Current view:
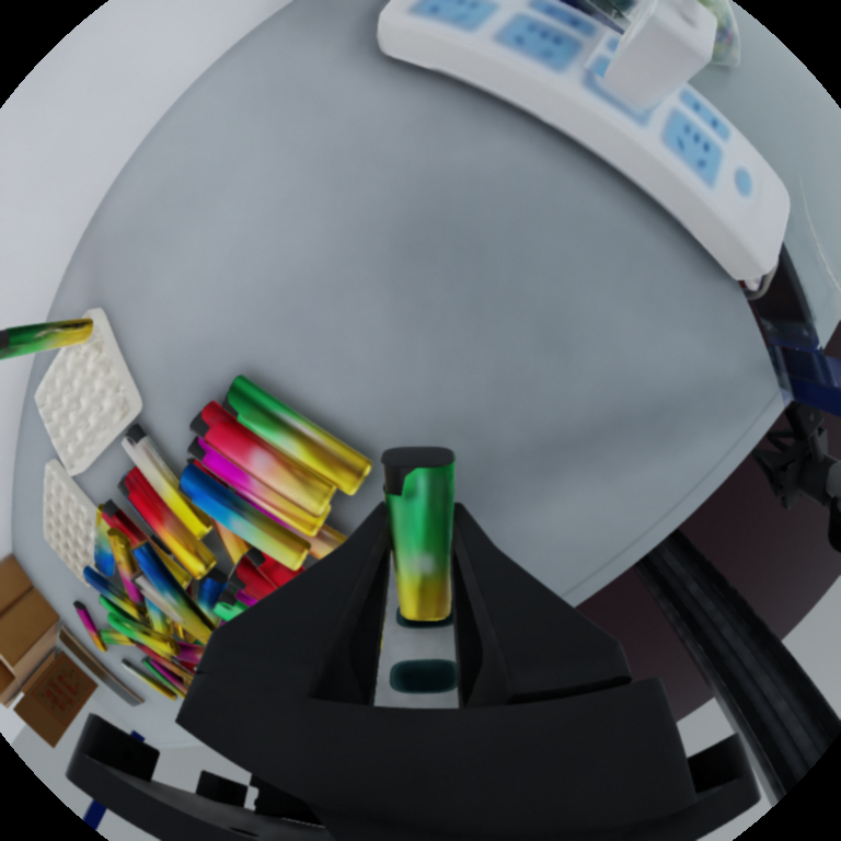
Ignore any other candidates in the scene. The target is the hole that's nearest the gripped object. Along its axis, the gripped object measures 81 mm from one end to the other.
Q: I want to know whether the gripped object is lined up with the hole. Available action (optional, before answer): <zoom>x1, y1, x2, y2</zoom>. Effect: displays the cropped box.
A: <zoom>330, 470, 530, 670</zoom>
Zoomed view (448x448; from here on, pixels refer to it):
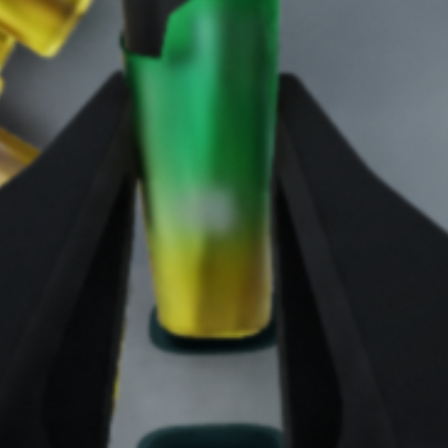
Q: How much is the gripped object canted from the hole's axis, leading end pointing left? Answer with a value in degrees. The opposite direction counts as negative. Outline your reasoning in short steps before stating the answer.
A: Leading end at (214, 318)
50 mm back along its center line: (205, 140)
If it were straight, that would be at (174, 139)
The difference has a component of 29.6 px right
At about 6.81 px/mm, that's 29.6 / 6.81 = 4.3 mm
Its back end leans asin(4.3 / 50) = 5° that way, so its leading end points left
Answer: 5
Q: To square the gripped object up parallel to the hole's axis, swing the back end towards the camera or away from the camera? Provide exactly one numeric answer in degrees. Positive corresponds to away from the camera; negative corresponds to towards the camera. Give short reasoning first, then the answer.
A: Leading end at (214, 318)
50 mm back along its center line: (205, 140)
If it were straight, that would be at (174, 139)
The difference has a component of 6.4 px towards the camera
At about 4.72 px/mm, that's 6.4 / 4.72 = 1.4 mm
Its back end leans asin(1.4 / 50) = 2° that way, so its leading end points away from the camera
Answer: 2
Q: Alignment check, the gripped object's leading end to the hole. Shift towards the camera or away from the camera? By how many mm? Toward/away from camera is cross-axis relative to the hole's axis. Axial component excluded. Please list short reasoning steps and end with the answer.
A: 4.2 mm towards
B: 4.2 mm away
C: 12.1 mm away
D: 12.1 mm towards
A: Leading end at (214, 318), hole at (218, 321)
Gap along the axis ≈ 8.2 mm
Pushed straight in, it lands at (219, 338)
Its miss has a component of 17.1 px towards the camera
Scale that way ≈ 4.1 px/mm
Offset = 17.1 / 4.1 = 4.2 mm
Answer: B
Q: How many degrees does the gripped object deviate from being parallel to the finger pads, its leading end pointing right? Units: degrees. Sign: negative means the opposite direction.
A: 3
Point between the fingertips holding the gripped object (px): (204, 104)
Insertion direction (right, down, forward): [0.13, 0.88, 0.46]
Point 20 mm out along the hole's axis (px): (205, 266)
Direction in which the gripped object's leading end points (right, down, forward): [0.04, 0.88, 0.47]
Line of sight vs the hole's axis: 32°
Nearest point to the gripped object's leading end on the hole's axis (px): (213, 300)
